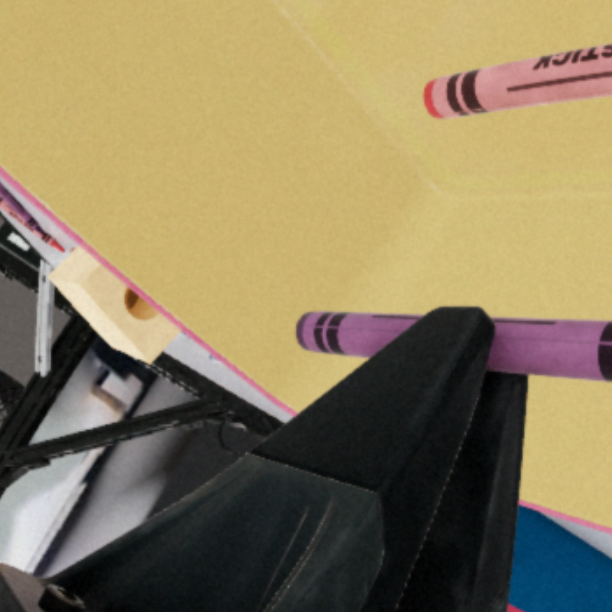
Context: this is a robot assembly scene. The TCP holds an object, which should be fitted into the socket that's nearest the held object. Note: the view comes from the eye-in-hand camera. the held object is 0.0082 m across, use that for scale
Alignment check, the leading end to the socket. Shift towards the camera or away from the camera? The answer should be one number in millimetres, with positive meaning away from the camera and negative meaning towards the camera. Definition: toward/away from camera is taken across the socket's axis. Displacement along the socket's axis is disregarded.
-2.0
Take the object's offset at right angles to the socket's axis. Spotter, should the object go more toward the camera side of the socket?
Yes
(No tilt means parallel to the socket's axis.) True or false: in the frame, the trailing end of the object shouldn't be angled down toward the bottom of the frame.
False
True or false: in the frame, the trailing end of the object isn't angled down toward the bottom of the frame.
True
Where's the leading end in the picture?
[310, 331]
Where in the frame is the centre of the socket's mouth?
[145, 297]
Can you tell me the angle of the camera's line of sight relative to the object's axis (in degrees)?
36°
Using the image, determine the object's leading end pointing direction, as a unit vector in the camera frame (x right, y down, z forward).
[-0.68, -0.01, 0.73]
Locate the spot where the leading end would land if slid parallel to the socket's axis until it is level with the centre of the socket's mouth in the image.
[151, 296]
